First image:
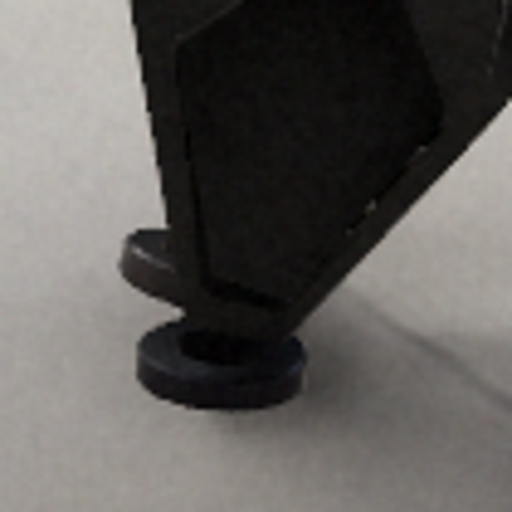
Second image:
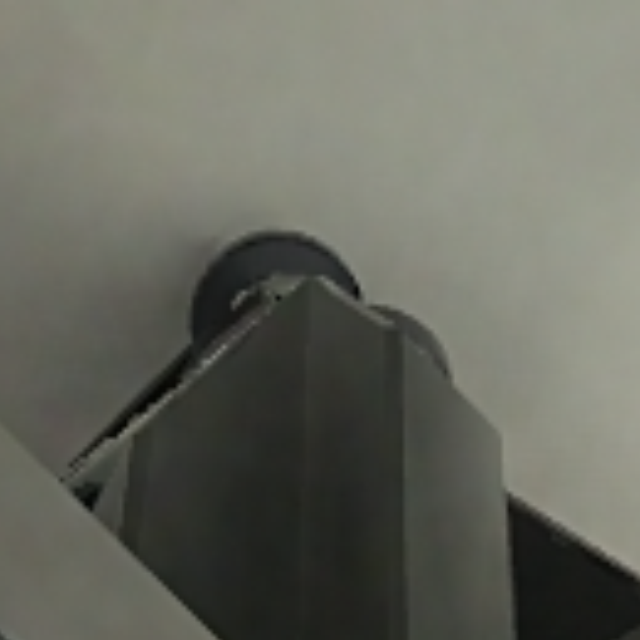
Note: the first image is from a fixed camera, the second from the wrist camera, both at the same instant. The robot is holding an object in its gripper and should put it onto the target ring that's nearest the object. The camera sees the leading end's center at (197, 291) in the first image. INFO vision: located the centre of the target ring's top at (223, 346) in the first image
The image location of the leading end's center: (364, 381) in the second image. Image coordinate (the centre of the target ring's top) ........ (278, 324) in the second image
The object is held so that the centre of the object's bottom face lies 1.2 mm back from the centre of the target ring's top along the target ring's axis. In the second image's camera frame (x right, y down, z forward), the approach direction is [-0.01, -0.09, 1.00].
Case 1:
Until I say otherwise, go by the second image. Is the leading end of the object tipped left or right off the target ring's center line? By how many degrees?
Right, 7°
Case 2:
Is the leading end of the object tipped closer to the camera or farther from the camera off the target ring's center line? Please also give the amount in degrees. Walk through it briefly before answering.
Leading end at (364, 381)
10 mm back along its center line: (362, 478)
If it were straight, that would be at (379, 436)
The difference has a component of 38.4 px farther from the camera
At about 19.43 px/mm, that's 38.4 / 19.43 = 2.0 mm
Its rear end leans asin(2.0 / 10) = 12° that way, so its leading end points closer to the camera
Final answer: Closer, 12°
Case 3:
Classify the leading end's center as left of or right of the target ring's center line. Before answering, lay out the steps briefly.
Leading end at (364, 381), target ring at (278, 324)
Gap along the axis ≈ 1.2 mm
Pushed straight on, it lands at (362, 375)
Its miss has a component of 71.9 px right
Scale that way ≈ 18.68 px/mm
Offset = 71.9 / 18.68 = 3.8 mm
Final answer: Right
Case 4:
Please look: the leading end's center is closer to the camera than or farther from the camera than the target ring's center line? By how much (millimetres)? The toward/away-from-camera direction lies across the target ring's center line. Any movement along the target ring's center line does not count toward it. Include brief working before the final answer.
The second image: leading end at (364, 381), target ring at (278, 324)
The first image: leading end at (197, 291), target ring at (223, 346)
Let g be the gap along the axis, d the offset away from the second image's camera, and s the offset to the right in the second image
s ≈ 3.9 mm
In the second image it looks 3.7 mm out along the axis: 0.26 g + 0.96 d - 0.04 s = 3.7
In the first image it looks 3.1 mm out along the axis: 0.92 g + 0.35 d + 0.18 s = 3.1
Solving: g = 1.2 mm, d = 3.7 mm
Final answer: Farther, 3.7 mm
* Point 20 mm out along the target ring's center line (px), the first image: (248, 10)
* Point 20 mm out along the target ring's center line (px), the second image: (297, 435)
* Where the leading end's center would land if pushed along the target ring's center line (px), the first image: (196, 310)
